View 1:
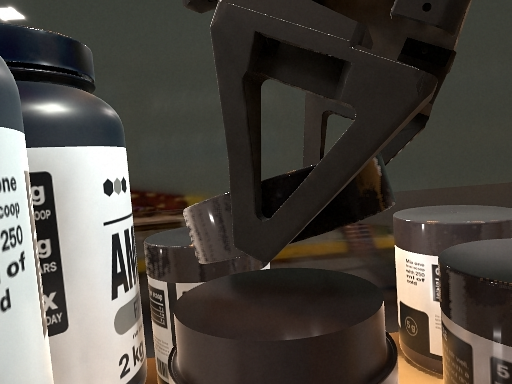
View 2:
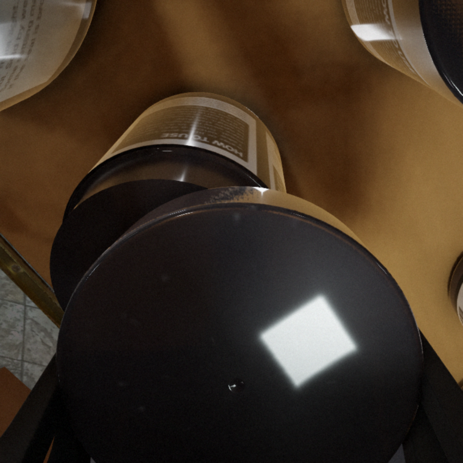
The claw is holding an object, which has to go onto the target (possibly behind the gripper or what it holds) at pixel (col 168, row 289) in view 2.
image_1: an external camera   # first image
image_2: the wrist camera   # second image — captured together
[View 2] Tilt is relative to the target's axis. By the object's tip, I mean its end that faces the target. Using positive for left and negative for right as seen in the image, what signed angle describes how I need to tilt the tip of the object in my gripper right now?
2°
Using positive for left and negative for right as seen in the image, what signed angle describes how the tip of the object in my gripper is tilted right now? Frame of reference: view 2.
-2°
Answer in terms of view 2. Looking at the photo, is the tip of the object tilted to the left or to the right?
To the right.
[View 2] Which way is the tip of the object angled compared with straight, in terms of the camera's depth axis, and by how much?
Away from the camera, 14°
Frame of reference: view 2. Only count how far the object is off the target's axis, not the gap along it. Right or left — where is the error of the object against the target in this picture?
Right
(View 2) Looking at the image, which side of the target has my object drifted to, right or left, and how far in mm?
Right, 25 mm
